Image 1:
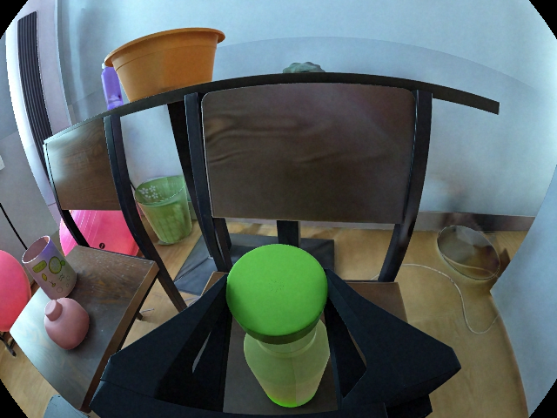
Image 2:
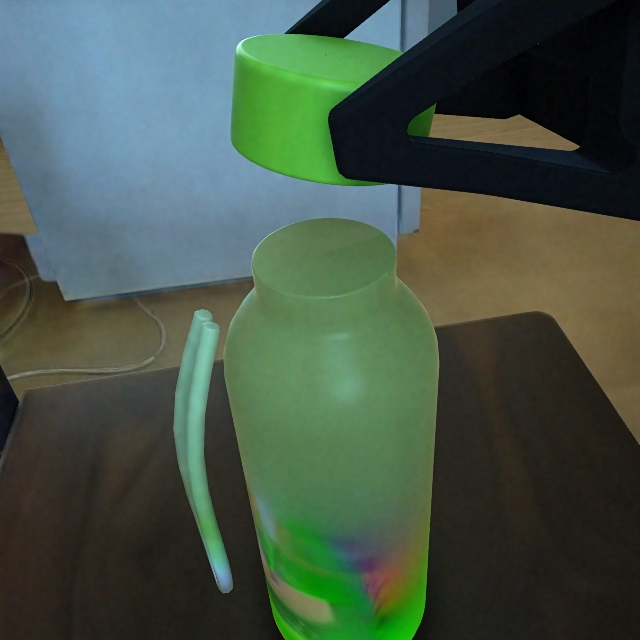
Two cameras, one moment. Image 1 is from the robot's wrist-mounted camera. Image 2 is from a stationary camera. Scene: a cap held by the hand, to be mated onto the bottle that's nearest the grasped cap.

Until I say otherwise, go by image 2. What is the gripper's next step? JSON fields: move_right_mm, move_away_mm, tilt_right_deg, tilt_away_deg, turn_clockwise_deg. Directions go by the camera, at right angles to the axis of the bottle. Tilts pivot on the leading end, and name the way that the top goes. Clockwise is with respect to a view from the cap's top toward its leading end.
{"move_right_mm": -2.7, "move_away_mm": 1.6, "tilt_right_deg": -11, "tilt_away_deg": -5, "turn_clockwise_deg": 0}
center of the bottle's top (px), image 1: (284, 324)
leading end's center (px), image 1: (278, 301)
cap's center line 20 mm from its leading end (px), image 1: (276, 286)
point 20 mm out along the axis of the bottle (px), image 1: (283, 309)
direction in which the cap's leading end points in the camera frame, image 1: [0.04, 0.70, 0.71]
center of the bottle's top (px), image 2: (323, 253)
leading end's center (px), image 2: (327, 148)
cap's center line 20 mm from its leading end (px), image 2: (338, 65)
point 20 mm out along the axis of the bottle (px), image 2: (319, 189)
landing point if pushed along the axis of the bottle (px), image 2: (333, 255)
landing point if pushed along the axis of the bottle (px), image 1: (281, 327)

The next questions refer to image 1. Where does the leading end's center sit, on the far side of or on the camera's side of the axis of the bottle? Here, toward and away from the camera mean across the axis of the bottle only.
camera's side

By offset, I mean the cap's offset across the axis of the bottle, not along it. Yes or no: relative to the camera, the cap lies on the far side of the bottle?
No
